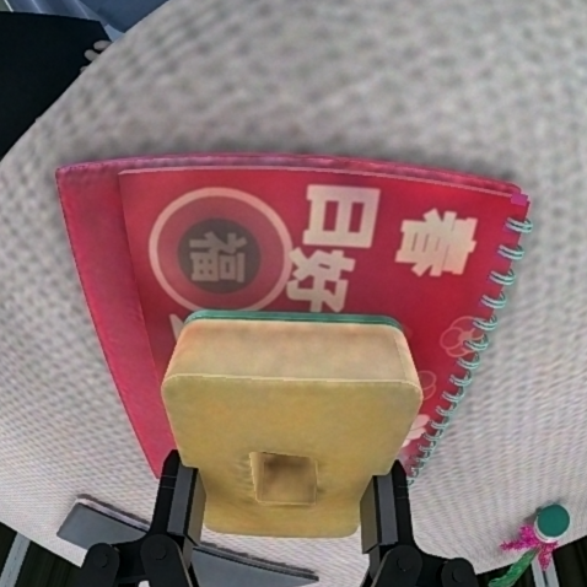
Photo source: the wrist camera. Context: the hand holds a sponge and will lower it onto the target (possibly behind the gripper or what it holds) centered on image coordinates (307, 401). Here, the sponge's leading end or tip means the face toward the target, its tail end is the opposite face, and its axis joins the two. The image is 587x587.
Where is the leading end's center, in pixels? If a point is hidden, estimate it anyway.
[286, 424]
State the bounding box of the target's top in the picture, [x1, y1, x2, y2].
[107, 170, 532, 499]
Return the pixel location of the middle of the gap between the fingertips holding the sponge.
[285, 457]
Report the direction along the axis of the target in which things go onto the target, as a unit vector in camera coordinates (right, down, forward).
[0.06, -0.61, 0.79]
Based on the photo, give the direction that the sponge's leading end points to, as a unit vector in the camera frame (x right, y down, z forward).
[0.04, -0.62, 0.78]
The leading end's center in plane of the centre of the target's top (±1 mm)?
no
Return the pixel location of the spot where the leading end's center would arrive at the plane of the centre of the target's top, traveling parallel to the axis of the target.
[288, 384]
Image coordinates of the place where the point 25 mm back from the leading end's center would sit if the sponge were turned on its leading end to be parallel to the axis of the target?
[282, 479]
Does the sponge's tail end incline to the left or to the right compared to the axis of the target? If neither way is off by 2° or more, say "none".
none
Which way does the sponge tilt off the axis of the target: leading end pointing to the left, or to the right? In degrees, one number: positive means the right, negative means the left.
-1
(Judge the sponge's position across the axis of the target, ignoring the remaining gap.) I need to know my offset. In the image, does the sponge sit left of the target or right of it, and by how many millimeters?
Left of it, 8.9 mm
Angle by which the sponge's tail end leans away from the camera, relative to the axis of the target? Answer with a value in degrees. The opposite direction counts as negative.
0
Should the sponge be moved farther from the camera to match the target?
Yes
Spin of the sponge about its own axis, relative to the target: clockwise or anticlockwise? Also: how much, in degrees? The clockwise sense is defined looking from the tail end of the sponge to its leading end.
0°
